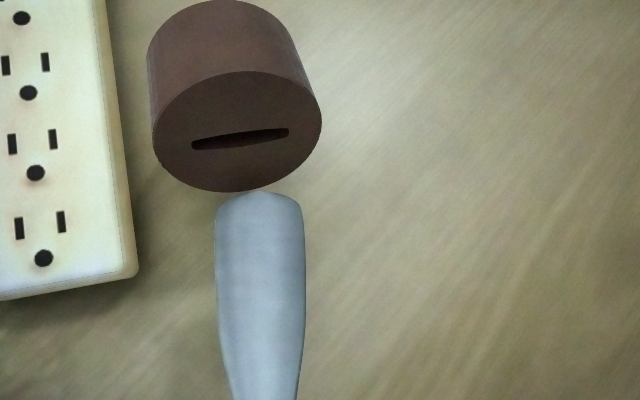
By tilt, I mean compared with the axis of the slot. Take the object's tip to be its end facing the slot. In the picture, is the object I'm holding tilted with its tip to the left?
No
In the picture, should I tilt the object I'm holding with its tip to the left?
Yes
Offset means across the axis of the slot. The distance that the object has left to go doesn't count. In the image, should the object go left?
Yes
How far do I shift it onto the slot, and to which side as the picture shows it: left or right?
1.4 mm to the left
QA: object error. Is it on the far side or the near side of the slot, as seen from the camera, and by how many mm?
Far side, 10.6 mm
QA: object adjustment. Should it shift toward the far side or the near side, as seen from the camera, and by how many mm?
Near side, 10.6 mm
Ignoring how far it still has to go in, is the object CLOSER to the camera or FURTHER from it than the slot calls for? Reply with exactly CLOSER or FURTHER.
FURTHER
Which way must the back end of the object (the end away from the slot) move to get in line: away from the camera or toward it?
Away from the camera
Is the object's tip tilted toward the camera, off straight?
No.
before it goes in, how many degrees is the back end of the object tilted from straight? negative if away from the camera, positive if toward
+2°
